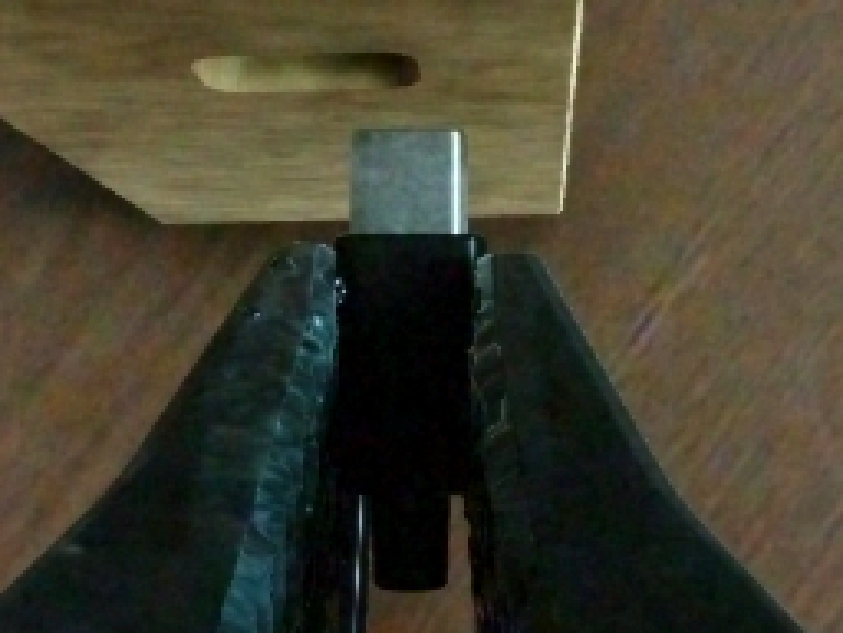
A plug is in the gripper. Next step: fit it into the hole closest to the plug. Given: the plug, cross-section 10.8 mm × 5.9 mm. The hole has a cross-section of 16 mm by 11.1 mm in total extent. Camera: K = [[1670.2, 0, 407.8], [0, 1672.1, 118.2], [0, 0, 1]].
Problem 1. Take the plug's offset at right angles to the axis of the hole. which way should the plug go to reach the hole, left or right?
left
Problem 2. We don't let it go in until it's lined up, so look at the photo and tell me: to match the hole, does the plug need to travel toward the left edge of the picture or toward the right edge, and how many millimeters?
Toward the left edge, 7.0 mm
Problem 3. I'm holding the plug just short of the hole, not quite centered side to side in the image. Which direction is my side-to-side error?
Rightward.
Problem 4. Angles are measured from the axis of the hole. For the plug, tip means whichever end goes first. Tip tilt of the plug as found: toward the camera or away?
As found, the tip is tilted 4° toward the camera.
